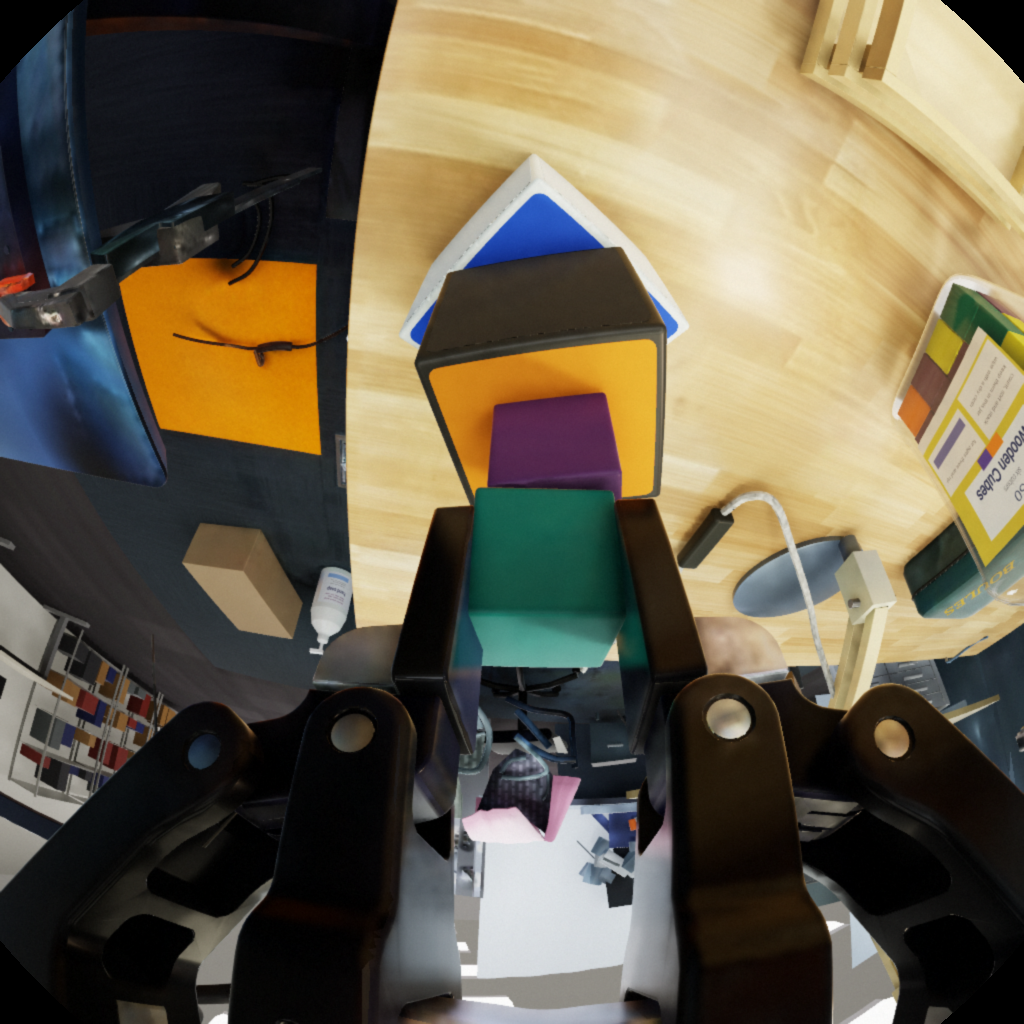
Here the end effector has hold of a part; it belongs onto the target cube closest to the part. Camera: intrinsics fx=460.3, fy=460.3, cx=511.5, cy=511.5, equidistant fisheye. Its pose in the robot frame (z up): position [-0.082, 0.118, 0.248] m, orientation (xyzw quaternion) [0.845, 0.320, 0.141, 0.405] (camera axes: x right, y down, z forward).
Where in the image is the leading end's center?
x=541, y=527

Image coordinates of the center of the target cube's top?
x=560, y=521

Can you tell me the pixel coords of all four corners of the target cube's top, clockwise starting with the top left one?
x=485, y=485, x=623, y=471, x=621, y=550, x=509, y=560

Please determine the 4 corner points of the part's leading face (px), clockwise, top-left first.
x=475, y=484, x=614, y=488, x=594, y=561, x=482, y=559

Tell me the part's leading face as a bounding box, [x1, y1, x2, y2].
[475, 484, 614, 561]

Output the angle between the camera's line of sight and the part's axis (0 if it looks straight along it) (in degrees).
54°

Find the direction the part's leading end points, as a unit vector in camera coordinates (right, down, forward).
[0.03, -0.79, 0.61]

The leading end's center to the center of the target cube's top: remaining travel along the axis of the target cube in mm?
1.3 mm

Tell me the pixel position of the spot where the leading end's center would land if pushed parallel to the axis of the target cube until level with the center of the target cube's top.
x=541, y=522

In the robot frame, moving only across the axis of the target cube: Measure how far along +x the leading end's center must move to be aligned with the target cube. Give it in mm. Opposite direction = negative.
2.5

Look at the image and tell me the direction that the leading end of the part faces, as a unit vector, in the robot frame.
[-0.01, 0.02, -1.00]

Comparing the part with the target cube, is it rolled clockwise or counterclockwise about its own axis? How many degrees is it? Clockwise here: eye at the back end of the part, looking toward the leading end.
clockwise, 10°

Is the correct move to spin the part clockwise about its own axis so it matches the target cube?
no

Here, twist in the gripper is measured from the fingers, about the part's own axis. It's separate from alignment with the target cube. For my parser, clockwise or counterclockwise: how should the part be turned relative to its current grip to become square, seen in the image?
counterclockwise

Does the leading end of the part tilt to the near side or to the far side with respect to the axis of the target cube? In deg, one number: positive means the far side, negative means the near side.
-1

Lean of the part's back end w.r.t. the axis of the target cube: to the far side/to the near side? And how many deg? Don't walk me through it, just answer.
far side, 1°

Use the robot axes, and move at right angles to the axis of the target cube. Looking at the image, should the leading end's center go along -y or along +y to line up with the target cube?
+y

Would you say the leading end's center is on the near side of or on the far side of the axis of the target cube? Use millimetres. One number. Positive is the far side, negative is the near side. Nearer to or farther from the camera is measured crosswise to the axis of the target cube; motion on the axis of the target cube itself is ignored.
0.2

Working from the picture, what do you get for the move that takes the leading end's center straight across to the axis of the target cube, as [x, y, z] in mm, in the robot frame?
[2.5, 2.8, 0.0]

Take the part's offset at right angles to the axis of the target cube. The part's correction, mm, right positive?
3.8 mm

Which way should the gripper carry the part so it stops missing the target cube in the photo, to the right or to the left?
It should carry it to the right.

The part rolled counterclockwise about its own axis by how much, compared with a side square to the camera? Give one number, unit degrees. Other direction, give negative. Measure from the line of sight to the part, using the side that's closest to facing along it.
-3
